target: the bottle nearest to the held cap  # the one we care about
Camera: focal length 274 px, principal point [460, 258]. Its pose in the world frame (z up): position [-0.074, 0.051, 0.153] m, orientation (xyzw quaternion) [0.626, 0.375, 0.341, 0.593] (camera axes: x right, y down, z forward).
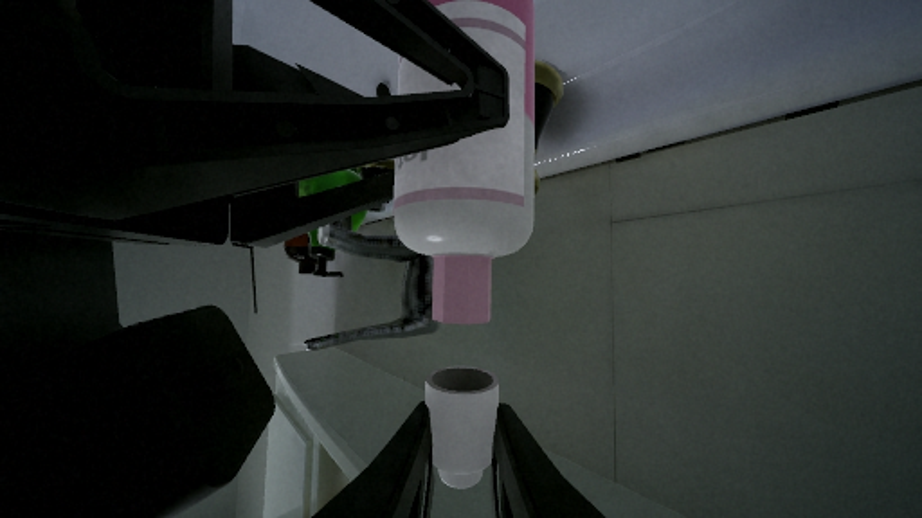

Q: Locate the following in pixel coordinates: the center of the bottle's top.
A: [461, 319]

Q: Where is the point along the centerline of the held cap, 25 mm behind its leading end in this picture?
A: [460, 458]

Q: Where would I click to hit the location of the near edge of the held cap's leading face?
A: [462, 394]

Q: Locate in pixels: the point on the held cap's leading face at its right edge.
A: [498, 379]

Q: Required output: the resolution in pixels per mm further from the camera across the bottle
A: 0.5

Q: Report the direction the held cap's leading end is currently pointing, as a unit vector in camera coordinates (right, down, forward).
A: [0.02, -1.00, 0.05]

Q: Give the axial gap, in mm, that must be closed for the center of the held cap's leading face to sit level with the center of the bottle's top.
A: 19.6 mm

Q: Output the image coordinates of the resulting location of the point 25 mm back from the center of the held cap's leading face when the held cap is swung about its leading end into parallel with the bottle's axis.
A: [461, 458]

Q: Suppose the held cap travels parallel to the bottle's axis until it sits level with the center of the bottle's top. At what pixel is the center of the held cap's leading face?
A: [463, 317]

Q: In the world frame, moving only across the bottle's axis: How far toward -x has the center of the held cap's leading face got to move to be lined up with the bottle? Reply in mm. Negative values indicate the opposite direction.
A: 4.2

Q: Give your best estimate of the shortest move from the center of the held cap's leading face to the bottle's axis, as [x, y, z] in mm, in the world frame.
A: [-4.2, 1.8, 0.0]

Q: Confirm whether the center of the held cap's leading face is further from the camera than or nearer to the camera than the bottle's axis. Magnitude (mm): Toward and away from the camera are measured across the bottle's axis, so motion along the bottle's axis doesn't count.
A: Can't tell exactly from this view: somewhere between 0.0 mm and 16.0 mm further. I'd look again from closer, or from another side.

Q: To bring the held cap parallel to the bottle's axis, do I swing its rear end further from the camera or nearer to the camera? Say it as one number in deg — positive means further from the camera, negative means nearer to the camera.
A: -1

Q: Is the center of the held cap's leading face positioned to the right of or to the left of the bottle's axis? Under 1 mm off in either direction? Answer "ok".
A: ok

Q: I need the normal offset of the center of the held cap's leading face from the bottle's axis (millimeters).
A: 4.6 mm
